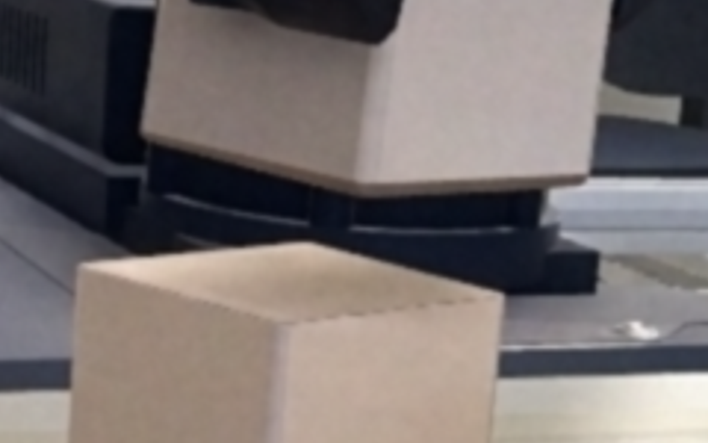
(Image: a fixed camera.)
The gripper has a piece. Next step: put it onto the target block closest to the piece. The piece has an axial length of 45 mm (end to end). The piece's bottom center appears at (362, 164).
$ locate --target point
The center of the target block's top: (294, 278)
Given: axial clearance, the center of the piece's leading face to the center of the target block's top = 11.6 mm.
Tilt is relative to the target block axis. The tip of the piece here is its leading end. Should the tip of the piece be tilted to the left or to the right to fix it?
The tip should be tilted to the right.
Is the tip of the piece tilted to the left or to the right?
The tip is tilted to the left.
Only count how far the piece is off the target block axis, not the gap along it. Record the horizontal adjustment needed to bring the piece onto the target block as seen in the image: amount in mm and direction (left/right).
6 mm left
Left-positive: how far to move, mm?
6 mm
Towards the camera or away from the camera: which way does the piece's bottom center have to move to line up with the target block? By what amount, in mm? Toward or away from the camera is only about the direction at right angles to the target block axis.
Away, 2 mm
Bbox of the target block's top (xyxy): [72, 241, 515, 324]
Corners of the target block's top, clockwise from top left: (72, 263), (308, 241), (515, 294), (277, 324)
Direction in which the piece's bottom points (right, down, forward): [-0.10, 0.96, 0.28]
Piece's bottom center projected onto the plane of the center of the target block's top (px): (353, 286)
